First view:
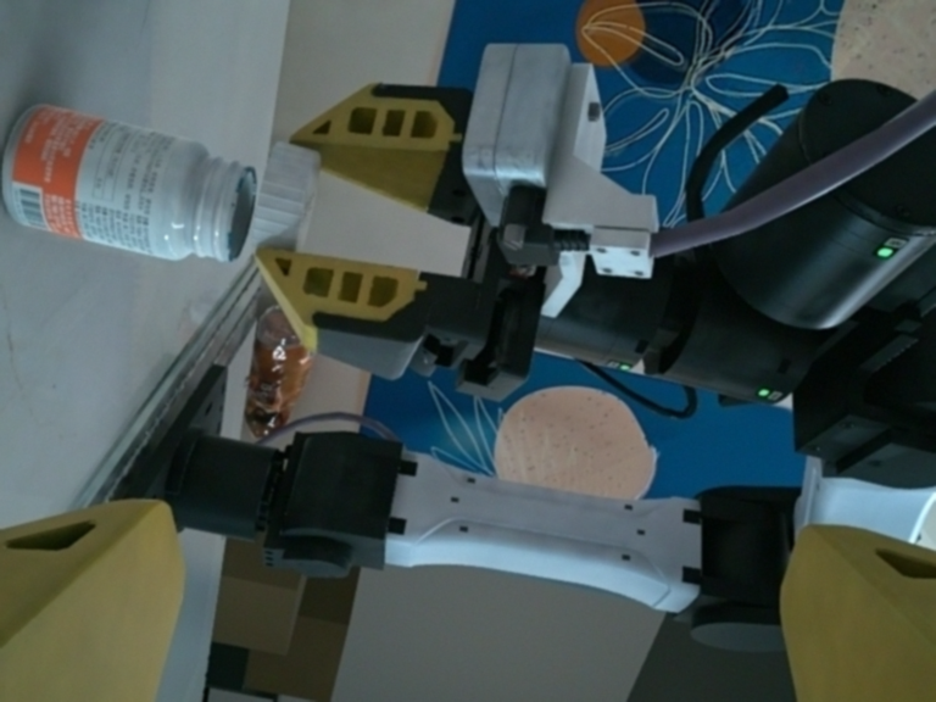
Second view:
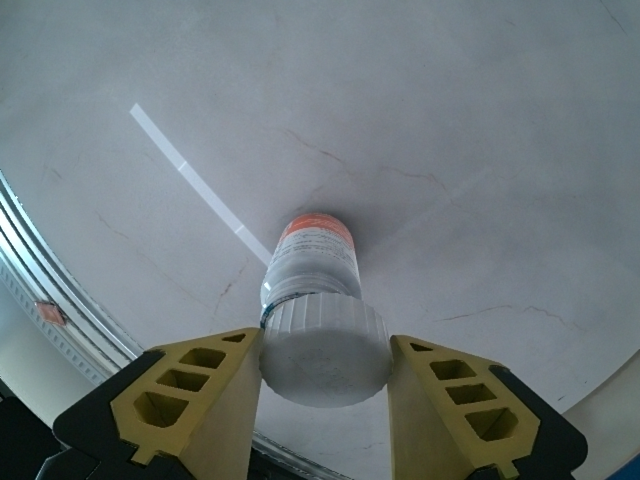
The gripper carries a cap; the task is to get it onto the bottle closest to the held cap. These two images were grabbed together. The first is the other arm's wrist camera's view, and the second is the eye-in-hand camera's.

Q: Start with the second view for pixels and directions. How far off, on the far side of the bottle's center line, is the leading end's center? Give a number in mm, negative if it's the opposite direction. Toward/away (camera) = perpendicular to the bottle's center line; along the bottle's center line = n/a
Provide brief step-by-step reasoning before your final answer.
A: The second view: leading end at (326, 340), bottle at (307, 333)
The first view: leading end at (266, 198), bottle at (243, 214)
Let g be the gap along the axis, d the offset away from the second view's camera, and s the offset to the right in the second view
s ≈ 6.9 mm
In the second view it looks 2.1 mm out along the axis: 0.66 g + 0.75 d - 0.04 s = 2.1
In the first view it looks 6.7 mm out along the axis: 0.98 g + 0.18 d + 0.07 s = 6.7
Solving: g = 6.9 mm, d = -2.9 mm
Final answer: -2.9

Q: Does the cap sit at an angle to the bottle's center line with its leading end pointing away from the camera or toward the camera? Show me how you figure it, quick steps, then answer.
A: If it were straight, the cap would be seen about 43° from end-on
It's seen about 45° from end-on
Its tail end leans 45 - 43 = 2° away from the camera, so its leading end points toward the camera
Final answer: Toward

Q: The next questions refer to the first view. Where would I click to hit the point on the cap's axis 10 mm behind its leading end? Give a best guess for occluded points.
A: (294, 205)

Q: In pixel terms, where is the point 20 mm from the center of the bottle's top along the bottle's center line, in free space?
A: (298, 227)

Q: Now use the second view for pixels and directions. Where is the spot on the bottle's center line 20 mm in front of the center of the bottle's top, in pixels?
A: (303, 373)

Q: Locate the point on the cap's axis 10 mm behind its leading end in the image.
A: (326, 362)

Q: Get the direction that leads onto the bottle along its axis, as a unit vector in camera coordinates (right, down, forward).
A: [0.04, -0.39, 0.92]

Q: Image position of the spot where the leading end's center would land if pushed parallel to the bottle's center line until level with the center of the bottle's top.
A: (326, 328)

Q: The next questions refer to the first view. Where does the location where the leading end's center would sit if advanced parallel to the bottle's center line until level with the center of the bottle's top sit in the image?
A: (248, 194)
